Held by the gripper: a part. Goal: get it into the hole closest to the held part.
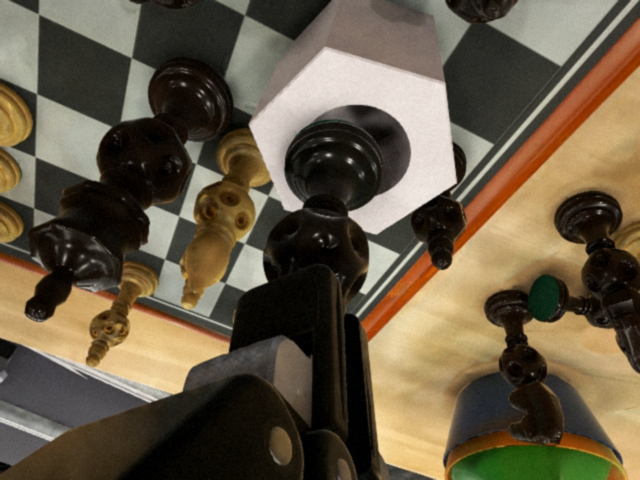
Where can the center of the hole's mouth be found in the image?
(354, 155)
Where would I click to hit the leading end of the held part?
(333, 162)
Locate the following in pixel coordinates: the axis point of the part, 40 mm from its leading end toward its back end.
(319, 245)
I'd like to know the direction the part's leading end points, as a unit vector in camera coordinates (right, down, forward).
[0.12, -0.67, 0.74]
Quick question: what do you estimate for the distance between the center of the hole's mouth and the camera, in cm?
15.4 cm
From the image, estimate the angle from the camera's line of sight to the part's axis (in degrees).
33°
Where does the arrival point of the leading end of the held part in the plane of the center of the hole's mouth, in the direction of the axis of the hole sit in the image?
(334, 160)
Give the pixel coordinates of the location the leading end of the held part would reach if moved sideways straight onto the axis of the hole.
(353, 157)
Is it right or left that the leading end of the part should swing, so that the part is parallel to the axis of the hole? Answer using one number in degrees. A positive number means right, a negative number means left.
0
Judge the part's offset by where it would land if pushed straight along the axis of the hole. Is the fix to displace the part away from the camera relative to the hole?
No
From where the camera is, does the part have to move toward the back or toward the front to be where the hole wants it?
front
